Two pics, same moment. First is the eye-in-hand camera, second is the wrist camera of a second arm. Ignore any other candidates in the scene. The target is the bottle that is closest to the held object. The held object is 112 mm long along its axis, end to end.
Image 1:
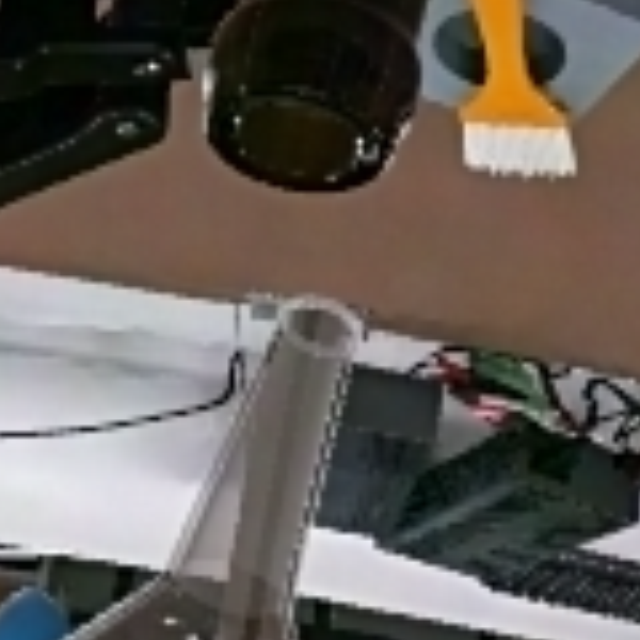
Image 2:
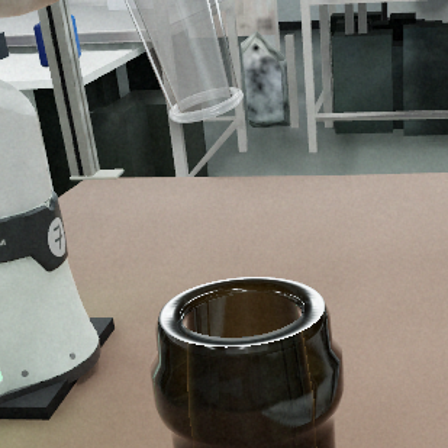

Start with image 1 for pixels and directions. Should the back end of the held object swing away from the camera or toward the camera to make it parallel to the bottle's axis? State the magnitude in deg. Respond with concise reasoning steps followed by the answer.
If it were straight, the held object would be seen about 64° from end-on
It's seen about 54° from end-on
Its back end leans 64 - 54 = 10° toward the camera, so its leading end points away from the camera
So: away, 10°
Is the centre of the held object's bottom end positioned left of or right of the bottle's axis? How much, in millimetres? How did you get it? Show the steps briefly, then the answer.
Leading end at (321, 322), bottle at (296, 144)
Gap along the axis ≈ 30.9 mm
Pushed straight in, it lands at (361, 139)
Its miss has a component of 62.6 px right
Scale that way ≈ 6.71 px/mm
Offset = 62.6 / 6.71 = 9.3 mm
So: right, 9.3 mm
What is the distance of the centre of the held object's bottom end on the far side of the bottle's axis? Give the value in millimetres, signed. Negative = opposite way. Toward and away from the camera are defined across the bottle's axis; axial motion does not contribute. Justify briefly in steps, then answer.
Image 1: leading end at (321, 322), bottle at (296, 144)
Image 2: leading end at (207, 109), bottle at (242, 309)
Let g be the gap along the axis, d the offset away from image 1's camera, and s the offset to the right in image 1
s ≈ 9.3 mm
In image 1 it looks 23.2 mm out along the axis: 0.84 g + 0.54 d - 0.01 s = 23.2
In image 2 it looks -2.2 mm across the axis (right is positive): 0.96 d + 0.28 s = -2.2
Solving: g = 30.9 mm, d = -5.0 mm
So: -5.0
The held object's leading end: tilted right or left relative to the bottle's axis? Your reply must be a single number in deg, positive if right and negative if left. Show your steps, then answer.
Leading end at (321, 322)
30 mm back along its center line: (256, 502)
If it were straight, that would be at (281, 525)
The difference has a component of 29.3 px left
At about 7.68 px/mm, that's 29.3 / 7.68 = 3.8 mm
Its back end leans asin(3.8 / 30) = 7° that way, so its leading end points right
So: 7
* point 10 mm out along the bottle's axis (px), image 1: (282, 199)
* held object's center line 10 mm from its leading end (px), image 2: (187, 47)
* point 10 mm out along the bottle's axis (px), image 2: (236, 253)
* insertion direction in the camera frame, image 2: [0.05, 0.89, 0.46]
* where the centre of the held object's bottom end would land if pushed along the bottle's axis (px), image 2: (227, 287)
